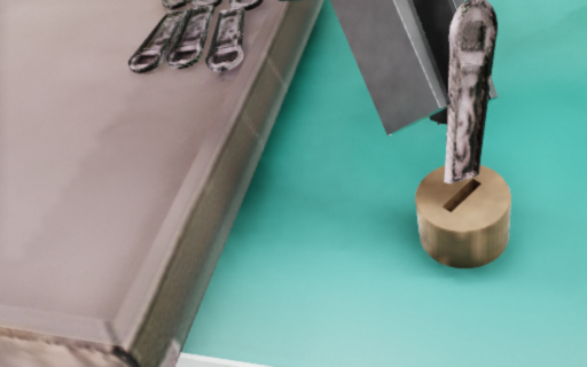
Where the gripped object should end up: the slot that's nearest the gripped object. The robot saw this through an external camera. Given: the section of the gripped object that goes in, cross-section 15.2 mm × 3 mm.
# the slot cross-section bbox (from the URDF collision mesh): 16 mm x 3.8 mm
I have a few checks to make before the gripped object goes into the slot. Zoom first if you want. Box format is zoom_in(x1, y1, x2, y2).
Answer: zoom_in(330, 0, 580, 250)
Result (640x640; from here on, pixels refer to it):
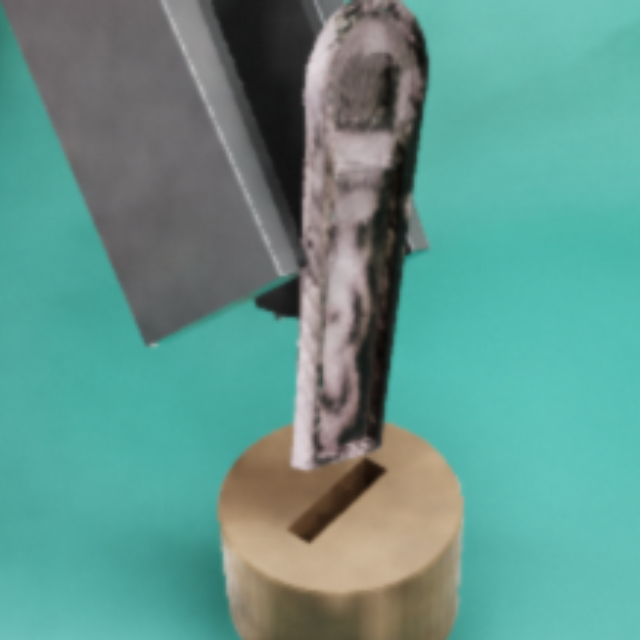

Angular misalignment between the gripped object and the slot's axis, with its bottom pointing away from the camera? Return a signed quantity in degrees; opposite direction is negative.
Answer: -31

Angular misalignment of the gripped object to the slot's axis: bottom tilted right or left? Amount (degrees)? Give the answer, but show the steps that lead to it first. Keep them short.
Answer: Bottom at (337,457)
50 mm back along its center line: (370,50)
If it were straight, that would be at (325,133)
The difference has a component of 51.6 px right
At about 9.48 px/mm, that's 51.6 / 9.48 = 5.4 mm
Its top leans asin(5.4 / 50) = 6° that way, so its bottom points left
Answer: left, 6°

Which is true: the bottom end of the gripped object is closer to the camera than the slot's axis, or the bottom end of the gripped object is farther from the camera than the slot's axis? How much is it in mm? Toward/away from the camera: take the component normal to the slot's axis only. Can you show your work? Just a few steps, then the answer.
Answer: Bottom at (337,457), slot at (337,499)
Gap along the axis ≈ 7.6 mm
Pushed straight in, it lands at (338,496)
Its miss has a component of 2.9 px farther from the camera
Scale that way ≈ 5.79 px/mm
Offset = 2.9 / 5.79 = 0.5 mm
Answer: farther, 0.5 mm

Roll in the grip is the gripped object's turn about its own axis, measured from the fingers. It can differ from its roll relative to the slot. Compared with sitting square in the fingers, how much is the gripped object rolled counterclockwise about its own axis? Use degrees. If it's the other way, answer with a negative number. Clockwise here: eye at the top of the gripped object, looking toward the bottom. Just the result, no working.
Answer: -1

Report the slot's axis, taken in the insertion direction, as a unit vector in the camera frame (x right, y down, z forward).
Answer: [0.23, 0.67, 0.71]

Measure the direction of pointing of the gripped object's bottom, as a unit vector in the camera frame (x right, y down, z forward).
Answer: [0.01, 0.95, 0.31]
